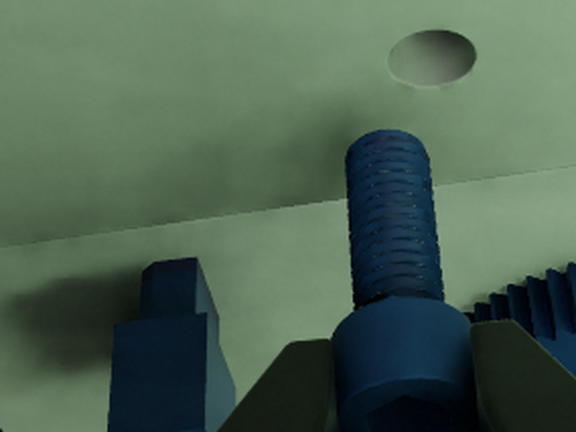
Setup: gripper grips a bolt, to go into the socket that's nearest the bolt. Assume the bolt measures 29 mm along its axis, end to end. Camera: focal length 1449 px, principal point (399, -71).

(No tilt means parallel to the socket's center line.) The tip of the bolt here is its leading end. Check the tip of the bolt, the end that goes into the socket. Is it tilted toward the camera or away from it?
Away from it
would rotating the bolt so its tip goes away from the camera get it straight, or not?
no
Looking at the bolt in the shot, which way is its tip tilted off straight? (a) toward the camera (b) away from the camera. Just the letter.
b
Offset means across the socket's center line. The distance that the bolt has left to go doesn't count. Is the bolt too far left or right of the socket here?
left
